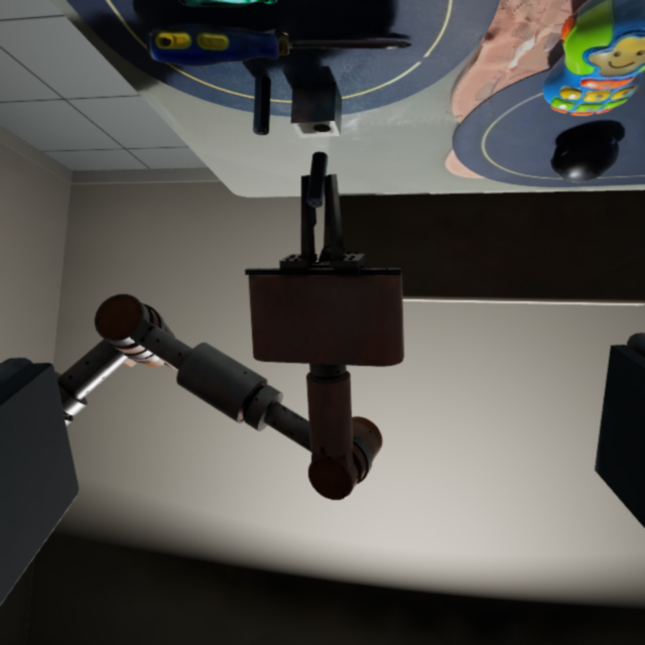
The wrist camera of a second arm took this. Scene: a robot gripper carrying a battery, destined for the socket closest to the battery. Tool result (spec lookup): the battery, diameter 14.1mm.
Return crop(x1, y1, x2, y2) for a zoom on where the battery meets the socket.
crop(260, 80, 410, 230)
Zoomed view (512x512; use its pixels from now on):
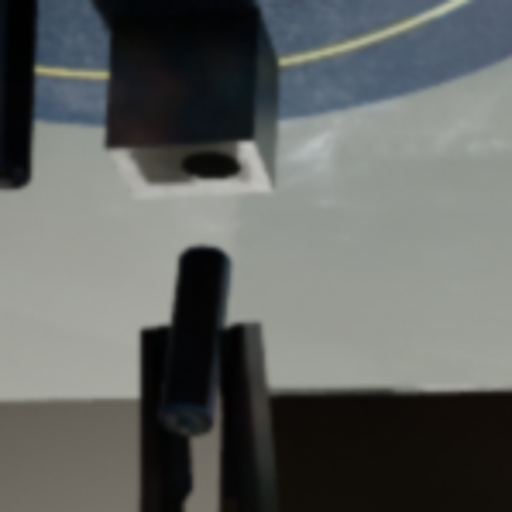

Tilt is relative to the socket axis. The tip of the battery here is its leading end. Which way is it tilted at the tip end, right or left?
right

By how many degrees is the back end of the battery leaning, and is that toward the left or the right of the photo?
3.5°, toward the left.

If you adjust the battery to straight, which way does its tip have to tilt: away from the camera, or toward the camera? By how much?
Toward the camera, 12.9 degrees

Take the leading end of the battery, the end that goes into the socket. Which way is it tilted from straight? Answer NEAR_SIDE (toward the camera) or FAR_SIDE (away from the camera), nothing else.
FAR_SIDE

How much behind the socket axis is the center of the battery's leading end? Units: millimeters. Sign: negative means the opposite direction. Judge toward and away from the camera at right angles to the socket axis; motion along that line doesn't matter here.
-2

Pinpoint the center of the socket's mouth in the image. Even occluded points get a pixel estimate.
(211,166)

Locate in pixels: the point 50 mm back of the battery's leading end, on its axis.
(185,426)

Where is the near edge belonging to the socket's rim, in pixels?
(211,152)

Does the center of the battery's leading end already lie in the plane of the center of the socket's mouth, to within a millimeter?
No

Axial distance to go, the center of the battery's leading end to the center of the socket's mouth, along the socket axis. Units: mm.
27 mm

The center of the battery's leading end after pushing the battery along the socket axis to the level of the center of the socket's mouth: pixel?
(210,161)
